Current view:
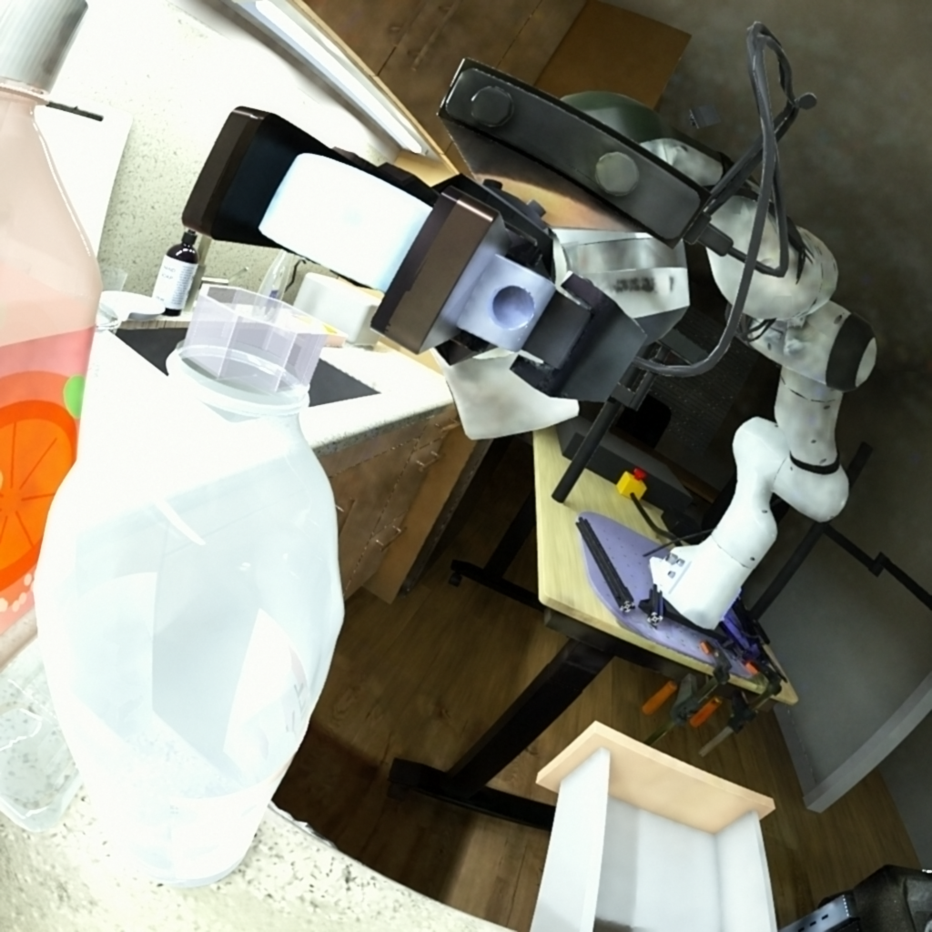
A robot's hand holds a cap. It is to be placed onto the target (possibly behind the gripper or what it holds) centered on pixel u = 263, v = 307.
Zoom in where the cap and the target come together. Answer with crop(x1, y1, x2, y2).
crop(60, 60, 530, 530)
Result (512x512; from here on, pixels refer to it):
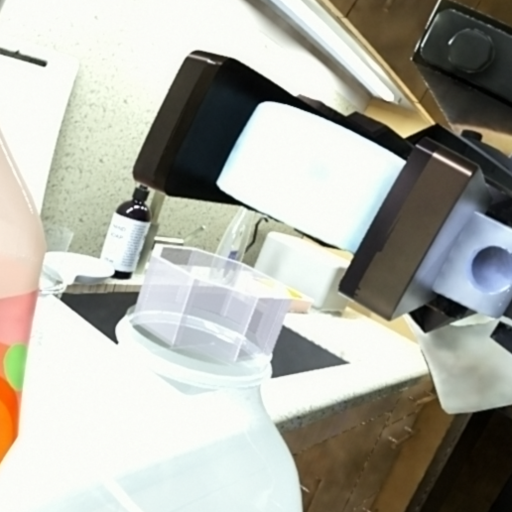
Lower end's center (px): (309, 224)
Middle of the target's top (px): (221, 269)
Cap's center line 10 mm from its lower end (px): (339, 168)
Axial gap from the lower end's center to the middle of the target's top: 12.8 mm
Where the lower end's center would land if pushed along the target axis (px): (278, 297)

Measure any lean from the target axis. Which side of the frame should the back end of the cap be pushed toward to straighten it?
Left

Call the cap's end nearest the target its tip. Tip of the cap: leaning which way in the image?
Left

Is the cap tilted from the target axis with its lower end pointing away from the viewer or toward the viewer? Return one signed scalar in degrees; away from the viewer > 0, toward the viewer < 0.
1

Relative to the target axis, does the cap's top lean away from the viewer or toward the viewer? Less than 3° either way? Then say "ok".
ok

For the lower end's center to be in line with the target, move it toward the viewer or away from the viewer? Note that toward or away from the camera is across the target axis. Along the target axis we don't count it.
Away

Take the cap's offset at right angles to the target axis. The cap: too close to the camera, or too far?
Too close

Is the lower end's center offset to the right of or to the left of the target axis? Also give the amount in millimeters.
Right, 10.7 mm

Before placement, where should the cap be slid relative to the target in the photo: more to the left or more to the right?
It should be slid more to the left.
